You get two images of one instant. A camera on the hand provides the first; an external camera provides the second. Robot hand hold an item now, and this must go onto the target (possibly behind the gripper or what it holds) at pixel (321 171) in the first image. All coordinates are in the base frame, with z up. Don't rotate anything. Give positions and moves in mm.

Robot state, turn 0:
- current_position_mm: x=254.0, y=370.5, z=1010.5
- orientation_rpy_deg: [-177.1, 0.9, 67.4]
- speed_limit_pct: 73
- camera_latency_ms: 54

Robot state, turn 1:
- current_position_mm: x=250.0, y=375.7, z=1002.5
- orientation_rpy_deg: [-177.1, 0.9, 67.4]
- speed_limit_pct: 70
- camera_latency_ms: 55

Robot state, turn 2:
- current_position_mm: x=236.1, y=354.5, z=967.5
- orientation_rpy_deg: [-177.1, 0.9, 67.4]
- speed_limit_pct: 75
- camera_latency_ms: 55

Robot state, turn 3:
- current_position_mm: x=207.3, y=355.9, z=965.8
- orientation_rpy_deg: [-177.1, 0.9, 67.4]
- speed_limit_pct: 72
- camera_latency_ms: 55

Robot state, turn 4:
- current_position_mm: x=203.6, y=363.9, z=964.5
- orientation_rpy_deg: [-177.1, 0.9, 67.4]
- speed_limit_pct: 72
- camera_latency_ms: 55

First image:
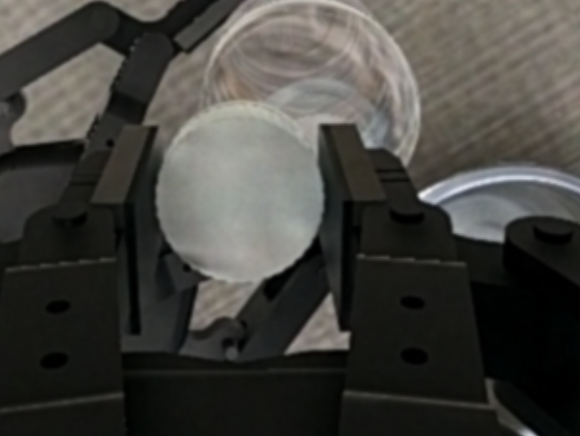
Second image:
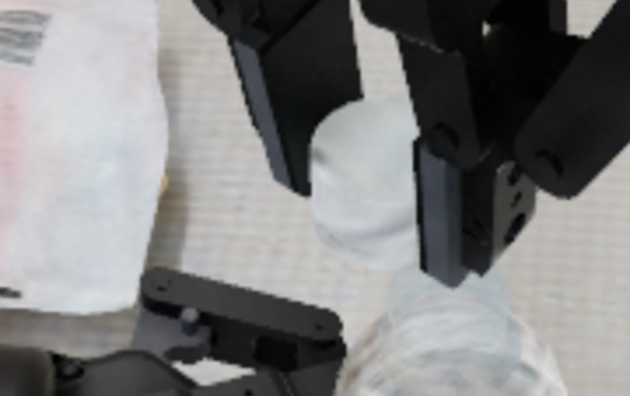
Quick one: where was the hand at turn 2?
x=236.1, y=354.5, z=967.5

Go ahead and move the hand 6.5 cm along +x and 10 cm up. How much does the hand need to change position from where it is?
x=65.0, y=0.0, z=100.0
